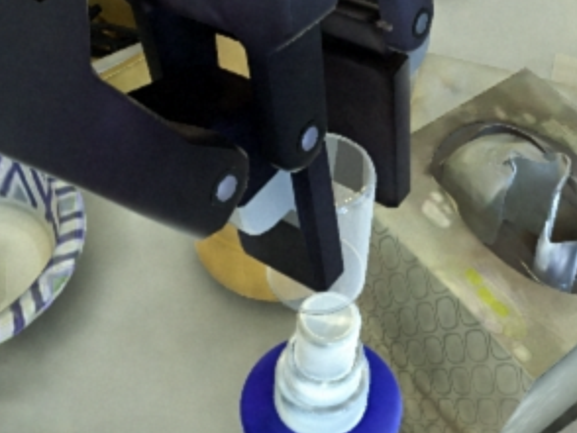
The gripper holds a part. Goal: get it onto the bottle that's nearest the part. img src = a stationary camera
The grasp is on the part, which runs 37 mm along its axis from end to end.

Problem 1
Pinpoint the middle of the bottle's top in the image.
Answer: (328, 316)

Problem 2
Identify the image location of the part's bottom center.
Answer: (315, 271)

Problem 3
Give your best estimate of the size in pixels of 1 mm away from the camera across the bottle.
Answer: 3.5

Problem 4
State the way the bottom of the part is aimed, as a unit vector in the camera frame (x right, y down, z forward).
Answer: [0.15, 0.50, 0.85]

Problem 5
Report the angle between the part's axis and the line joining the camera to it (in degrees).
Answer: 32 degrees

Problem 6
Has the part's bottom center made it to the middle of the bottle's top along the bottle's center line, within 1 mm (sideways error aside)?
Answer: No

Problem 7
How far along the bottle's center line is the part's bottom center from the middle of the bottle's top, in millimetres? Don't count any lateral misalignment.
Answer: 17.9 mm

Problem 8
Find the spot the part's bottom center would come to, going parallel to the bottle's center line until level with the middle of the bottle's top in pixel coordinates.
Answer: (314, 311)

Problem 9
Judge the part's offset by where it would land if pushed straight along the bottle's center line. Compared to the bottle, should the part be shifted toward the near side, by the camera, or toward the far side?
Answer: Toward the near side, 1.3 mm.
